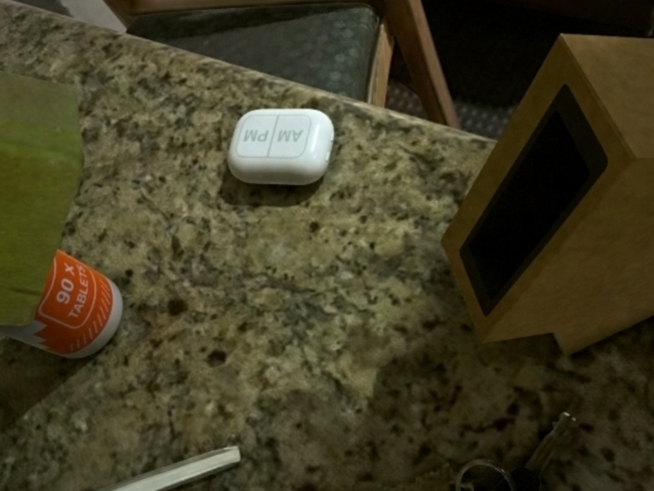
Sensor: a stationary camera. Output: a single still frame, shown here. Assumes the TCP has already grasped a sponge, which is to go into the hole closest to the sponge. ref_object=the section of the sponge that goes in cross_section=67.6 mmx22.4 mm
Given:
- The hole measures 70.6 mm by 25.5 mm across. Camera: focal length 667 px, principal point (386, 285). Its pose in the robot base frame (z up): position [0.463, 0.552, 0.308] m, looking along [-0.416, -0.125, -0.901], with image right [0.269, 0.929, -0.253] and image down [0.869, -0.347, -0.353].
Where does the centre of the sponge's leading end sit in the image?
(55, 220)
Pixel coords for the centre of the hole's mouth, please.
(520, 215)
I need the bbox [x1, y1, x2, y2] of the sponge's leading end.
[30, 87, 89, 327]
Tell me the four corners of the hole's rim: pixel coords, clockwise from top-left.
(556, 108), (592, 173), (491, 302), (467, 246)
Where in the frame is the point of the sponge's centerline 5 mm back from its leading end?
(32, 218)
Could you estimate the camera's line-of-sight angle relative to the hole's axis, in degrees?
56
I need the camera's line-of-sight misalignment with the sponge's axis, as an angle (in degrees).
80
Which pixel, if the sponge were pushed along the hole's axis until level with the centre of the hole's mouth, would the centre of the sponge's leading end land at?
(531, 193)
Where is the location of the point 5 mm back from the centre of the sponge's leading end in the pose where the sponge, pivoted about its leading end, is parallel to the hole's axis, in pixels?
(32, 221)
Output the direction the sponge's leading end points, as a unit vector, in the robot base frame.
[0.00, 0.66, -0.75]
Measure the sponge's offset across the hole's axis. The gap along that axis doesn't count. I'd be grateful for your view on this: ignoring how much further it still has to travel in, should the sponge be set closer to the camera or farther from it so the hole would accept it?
farther
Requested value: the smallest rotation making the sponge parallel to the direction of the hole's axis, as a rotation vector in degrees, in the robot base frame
[16, 0, 0]
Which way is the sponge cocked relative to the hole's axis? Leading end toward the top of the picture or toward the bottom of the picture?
Down
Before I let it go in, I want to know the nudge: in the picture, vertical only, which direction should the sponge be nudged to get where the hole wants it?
Down
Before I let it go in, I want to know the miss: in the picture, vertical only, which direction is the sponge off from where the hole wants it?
Up
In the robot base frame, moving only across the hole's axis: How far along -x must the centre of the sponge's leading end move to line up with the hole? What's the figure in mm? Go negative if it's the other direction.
-2
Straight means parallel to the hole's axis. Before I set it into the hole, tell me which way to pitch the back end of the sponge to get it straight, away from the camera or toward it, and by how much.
Away from the camera by 13°
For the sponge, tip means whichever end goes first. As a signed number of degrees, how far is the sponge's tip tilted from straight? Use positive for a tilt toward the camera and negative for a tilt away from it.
-13°
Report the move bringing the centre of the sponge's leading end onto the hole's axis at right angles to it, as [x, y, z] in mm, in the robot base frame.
[2.1, -5.1, -7.8]
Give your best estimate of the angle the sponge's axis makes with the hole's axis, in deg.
16
